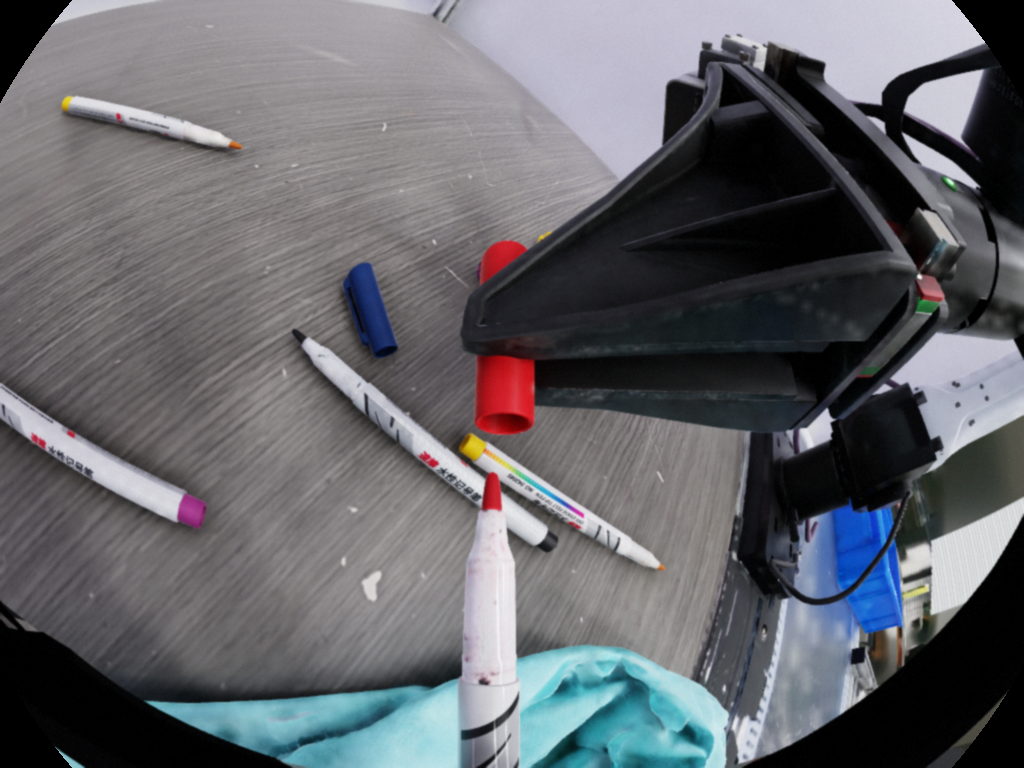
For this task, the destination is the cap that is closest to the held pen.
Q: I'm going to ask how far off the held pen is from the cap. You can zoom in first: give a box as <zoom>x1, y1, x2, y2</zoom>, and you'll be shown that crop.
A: <zoom>370, 300, 700, 630</zoom>
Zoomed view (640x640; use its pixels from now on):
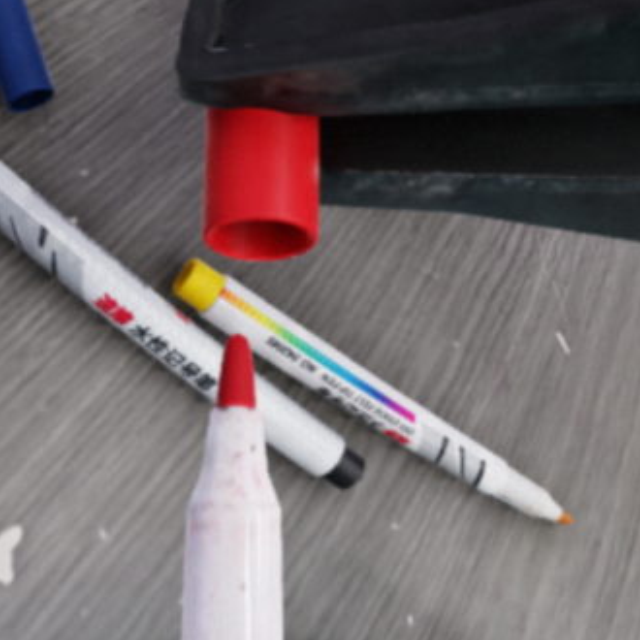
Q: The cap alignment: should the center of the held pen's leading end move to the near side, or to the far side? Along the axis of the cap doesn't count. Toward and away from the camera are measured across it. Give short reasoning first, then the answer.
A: Leading end at (237, 334), cap at (260, 241)
Gap along the axis ≈ 8.4 mm
Pushed straight in, it lands at (240, 249)
Its miss has a component of 8.7 px to the far side
Scale that way ≈ 4.05 px/mm
Offset = 8.7 / 4.05 = 2.1 mm
Final answer: Near side
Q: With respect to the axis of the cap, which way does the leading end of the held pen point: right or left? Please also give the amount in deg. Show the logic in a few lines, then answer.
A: Leading end at (237, 334)
20 mm back along its center line: (233, 555)
If it were straight, that would be at (233, 555)
The difference has a component of 0.1 px right
At about 11.85 px/mm, that's 0.1 / 11.85 = 0.0 mm
Its tail end leans asin(0.0 / 20) = 0° that way
Final answer: 0 degrees
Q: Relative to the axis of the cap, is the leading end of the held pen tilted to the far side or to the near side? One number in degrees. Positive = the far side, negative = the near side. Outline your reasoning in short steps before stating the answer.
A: If it were straight, the held pen would be seen about 74° from end-on
It's seen about 74° from end-on
Its tail end leans 74 - 74 = 0°
Final answer: 0
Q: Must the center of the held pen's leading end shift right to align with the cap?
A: Yes
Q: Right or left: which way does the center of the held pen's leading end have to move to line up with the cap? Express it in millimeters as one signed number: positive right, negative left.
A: 1.8
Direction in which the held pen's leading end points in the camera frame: [0.01, -0.88, 0.48]
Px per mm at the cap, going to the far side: 4.2
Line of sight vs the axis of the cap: 67 degrees
